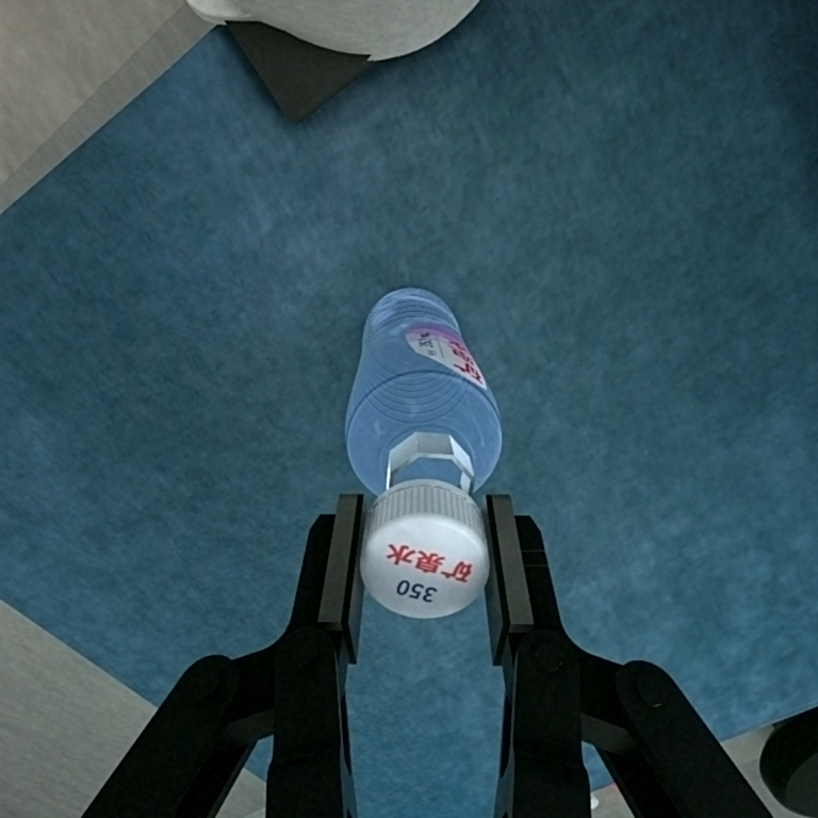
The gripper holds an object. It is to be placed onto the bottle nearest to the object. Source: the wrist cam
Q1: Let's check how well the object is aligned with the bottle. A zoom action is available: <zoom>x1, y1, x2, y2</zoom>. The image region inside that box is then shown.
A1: <zoom>340, 420, 520, 600</zoom>
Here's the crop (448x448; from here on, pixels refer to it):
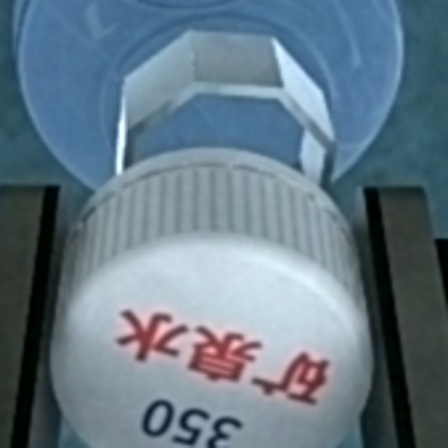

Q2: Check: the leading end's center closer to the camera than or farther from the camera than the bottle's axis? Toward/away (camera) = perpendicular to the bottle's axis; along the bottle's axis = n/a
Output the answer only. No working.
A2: Farther

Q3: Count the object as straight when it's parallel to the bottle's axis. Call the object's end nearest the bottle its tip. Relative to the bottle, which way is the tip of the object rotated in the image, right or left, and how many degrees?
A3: Right, 3 degrees

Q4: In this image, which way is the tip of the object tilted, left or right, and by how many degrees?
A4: Right, 3 degrees

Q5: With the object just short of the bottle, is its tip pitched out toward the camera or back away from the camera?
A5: Back away from the camera

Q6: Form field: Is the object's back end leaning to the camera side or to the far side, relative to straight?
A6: The back end leans 2° to the camera side.
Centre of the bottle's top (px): [226, 177]
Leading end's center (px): [210, 273]
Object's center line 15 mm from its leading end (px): [210, 364]
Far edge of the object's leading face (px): [223, 389]
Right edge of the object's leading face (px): [358, 262]
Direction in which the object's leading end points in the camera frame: [0.02, -0.39, 0.92]
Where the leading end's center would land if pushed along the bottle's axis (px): [203, 201]
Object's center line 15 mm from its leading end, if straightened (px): [219, 367]
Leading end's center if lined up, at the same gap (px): [235, 247]
